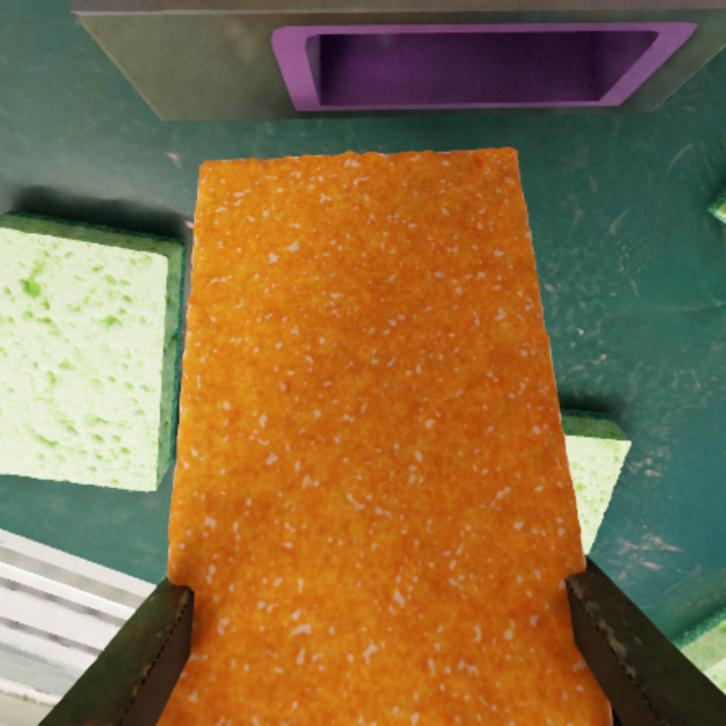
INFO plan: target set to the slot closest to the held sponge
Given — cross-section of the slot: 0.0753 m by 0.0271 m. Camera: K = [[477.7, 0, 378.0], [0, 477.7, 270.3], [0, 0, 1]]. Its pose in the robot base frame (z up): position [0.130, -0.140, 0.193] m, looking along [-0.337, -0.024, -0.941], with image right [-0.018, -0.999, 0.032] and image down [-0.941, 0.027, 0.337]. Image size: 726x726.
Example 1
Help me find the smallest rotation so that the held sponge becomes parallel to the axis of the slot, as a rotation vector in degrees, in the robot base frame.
[0, -8, -1]
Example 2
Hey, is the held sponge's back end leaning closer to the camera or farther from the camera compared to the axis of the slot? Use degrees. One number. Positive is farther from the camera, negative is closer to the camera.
-8
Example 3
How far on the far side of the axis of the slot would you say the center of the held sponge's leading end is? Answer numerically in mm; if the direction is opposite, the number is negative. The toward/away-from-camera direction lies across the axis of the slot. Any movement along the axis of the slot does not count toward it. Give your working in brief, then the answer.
Leading end at [359, 173], slot at [471, 72]
Gap along the axis ≈ 22.4 mm
Pushed straight in, it lands at [357, 87]
Its miss has a component of 5.3 px farther from the camera
Scale that way ≈ 2.45 px/mm
Offset = 5.3 / 2.45 = 2.2 mm
=> 2.2
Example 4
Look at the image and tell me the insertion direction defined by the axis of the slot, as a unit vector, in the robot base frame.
[0.86, 0.00, -0.52]
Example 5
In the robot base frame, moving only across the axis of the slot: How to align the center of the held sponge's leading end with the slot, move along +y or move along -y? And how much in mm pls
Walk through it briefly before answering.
Move right ≈ 27.2 mm, along [0.06, -0.99, 0.10]
Move farther from the camera ≈ -2.2 mm, along [-0.51, -0.12, -0.85]
y: 27.2 × -0.99 + -2.2 × -0.12 = -26.7 mm
=> -y, 26.7 mm
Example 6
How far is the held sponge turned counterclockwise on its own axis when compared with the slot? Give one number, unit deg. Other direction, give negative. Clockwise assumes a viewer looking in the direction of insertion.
1
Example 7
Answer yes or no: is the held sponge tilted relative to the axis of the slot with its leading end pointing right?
No
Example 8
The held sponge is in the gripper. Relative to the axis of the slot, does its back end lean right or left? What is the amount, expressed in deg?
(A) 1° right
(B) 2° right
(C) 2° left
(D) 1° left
B
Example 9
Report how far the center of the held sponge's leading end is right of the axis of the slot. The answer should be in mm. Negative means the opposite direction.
-27.2
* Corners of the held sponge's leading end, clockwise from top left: [198, 154], [516, 142], [493, 189], [226, 200]
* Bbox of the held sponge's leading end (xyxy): [198, 142, 516, 200]
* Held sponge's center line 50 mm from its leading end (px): [369, 392]
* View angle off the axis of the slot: 57°
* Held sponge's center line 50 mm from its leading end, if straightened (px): [365, 393]
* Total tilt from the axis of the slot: 8°
